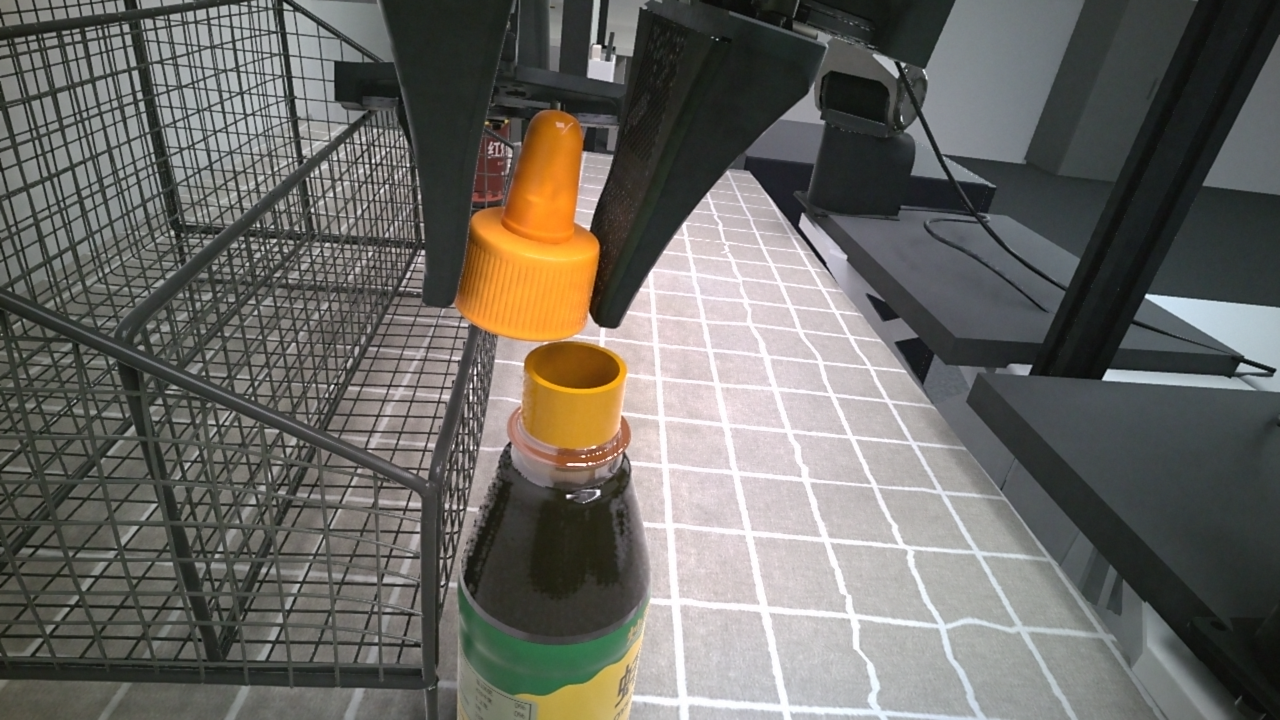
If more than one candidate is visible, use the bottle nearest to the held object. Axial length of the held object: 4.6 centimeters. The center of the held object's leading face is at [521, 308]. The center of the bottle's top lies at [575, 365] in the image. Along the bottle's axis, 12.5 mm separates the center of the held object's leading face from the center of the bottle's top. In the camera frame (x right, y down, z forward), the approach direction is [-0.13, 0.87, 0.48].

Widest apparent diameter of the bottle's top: 103 px
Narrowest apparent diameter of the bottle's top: 51 px
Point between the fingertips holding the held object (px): [520, 295]
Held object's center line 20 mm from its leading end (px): [536, 229]
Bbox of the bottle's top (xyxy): [523, 341, 626, 393]
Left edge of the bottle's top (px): [523, 361]
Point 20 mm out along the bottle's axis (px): [583, 290]
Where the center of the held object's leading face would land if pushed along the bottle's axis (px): [518, 354]
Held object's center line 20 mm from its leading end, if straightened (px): [525, 227]

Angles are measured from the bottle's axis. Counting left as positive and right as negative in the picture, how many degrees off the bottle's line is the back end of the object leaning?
-7°

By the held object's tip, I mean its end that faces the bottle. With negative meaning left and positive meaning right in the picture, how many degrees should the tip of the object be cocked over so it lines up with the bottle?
7°

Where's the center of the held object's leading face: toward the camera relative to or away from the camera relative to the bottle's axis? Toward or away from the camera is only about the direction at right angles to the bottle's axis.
Away

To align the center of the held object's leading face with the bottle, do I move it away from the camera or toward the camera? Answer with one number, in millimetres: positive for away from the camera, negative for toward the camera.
-3
